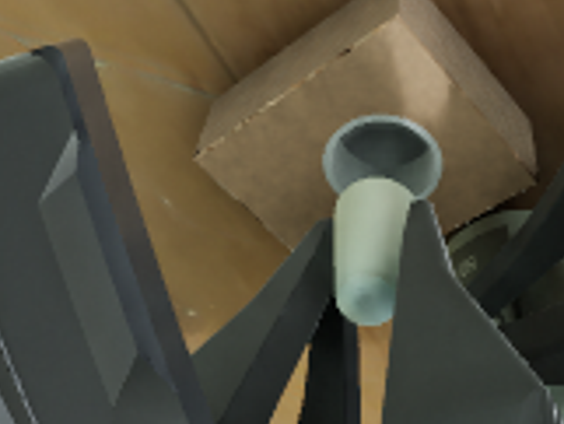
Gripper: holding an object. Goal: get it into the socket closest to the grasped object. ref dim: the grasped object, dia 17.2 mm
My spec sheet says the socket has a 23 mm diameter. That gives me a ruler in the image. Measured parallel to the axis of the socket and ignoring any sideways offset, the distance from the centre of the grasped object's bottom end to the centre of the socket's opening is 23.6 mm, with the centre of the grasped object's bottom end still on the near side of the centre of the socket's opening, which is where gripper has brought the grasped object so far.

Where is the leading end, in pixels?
(378, 217)
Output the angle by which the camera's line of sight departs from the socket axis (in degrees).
36
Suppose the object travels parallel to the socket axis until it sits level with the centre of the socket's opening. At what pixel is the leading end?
(384, 148)
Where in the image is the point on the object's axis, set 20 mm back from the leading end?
(365, 265)
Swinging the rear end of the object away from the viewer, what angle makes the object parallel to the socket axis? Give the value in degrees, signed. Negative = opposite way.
+13
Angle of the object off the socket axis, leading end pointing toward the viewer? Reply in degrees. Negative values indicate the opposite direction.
-13
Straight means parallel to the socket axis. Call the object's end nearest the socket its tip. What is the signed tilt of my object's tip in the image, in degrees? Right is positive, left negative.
4°
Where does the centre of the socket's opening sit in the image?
(382, 165)
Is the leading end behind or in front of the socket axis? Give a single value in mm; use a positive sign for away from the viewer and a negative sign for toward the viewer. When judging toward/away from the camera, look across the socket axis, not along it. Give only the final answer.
-4.3
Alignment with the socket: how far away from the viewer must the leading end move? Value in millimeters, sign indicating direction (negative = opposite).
+4.3
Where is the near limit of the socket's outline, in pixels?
(386, 121)
